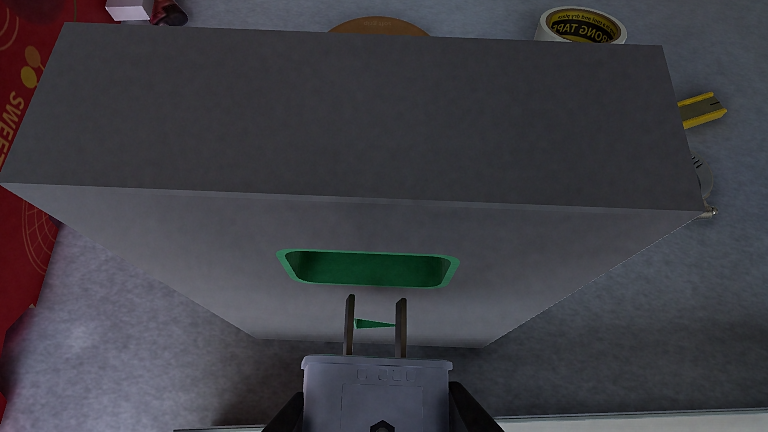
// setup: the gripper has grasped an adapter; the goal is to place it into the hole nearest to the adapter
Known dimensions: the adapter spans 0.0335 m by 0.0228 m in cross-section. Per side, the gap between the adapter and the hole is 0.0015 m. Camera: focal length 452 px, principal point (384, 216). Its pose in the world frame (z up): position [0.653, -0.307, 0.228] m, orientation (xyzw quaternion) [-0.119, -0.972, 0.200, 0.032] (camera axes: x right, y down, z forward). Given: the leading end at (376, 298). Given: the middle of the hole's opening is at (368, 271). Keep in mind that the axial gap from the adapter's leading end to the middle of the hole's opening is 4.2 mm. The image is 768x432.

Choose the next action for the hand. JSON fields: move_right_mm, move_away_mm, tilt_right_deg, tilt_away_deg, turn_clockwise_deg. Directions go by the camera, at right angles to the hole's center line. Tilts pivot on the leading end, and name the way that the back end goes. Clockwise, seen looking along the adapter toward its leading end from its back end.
{"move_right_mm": -2.1, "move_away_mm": -9.6, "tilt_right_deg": -1, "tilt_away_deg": 0, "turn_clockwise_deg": -11}

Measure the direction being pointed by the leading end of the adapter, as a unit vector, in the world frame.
[-0.27, -0.96, 0.00]

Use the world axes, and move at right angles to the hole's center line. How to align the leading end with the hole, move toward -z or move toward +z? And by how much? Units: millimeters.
10 mm +z

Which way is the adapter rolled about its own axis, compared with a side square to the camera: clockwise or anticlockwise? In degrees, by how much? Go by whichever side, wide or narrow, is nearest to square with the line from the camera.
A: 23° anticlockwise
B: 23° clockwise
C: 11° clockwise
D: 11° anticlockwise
C

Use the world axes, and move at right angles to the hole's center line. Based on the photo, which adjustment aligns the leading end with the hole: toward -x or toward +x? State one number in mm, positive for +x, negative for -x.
2
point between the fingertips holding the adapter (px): (377, 406)
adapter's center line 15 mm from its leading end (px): (374, 360)
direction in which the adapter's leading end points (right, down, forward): [0.02, -0.92, 0.40]
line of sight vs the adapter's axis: 77°
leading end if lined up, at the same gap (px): (367, 288)
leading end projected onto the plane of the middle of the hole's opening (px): (376, 282)
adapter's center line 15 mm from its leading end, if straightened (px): (373, 360)
